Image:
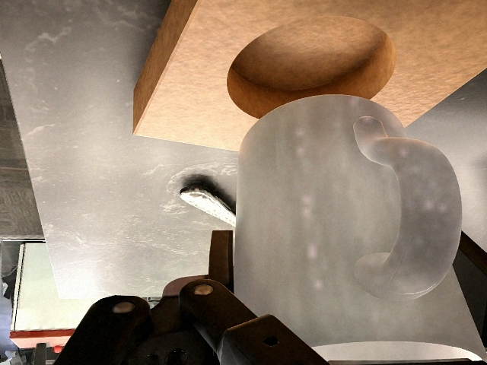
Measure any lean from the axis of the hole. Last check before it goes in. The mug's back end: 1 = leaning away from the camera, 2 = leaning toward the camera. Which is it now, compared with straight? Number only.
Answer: 2
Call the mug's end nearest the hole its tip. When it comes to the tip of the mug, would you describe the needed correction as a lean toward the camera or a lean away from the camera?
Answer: Toward
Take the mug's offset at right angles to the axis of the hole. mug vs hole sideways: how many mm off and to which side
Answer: 1.0 mm, left
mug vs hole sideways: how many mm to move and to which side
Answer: 1.0 mm, right
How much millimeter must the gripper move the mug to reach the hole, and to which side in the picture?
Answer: 1.0 mm to the right
